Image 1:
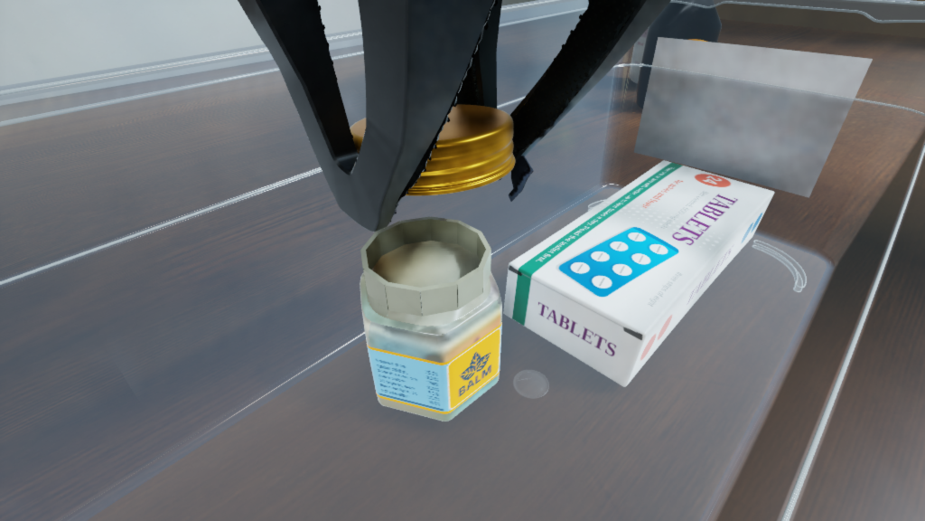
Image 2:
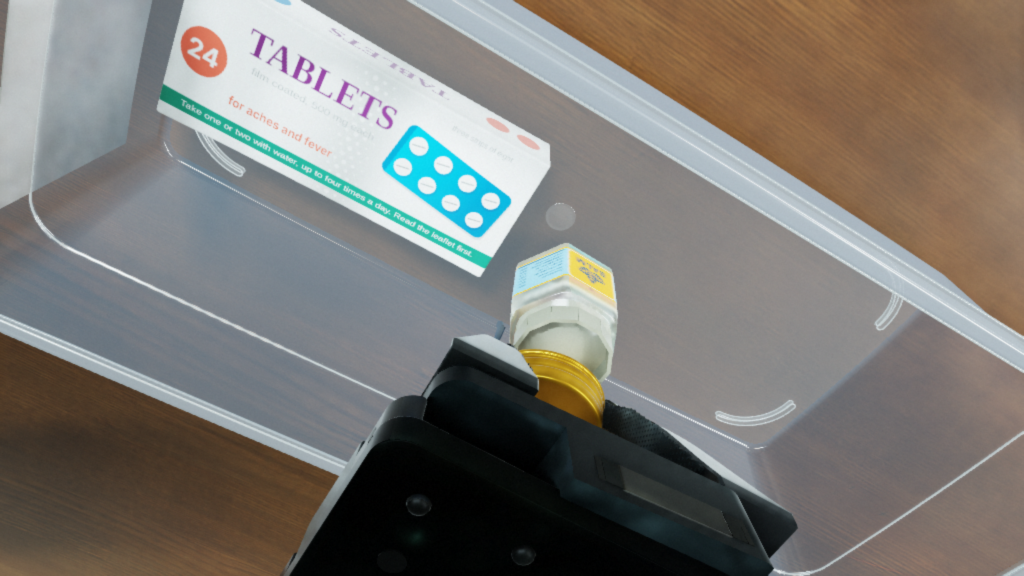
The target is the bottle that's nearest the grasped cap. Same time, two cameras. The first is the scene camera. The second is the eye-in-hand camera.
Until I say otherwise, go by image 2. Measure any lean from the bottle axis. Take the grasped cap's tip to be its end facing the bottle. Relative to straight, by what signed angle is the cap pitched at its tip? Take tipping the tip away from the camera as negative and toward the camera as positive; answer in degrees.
+4°

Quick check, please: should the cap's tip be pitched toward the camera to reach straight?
No

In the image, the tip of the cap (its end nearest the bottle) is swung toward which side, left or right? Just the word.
right

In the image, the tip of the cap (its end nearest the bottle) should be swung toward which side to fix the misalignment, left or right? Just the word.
left

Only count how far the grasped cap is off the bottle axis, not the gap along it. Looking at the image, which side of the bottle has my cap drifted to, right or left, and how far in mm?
Left, 6.9 mm

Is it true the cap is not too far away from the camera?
Yes

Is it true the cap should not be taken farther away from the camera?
No
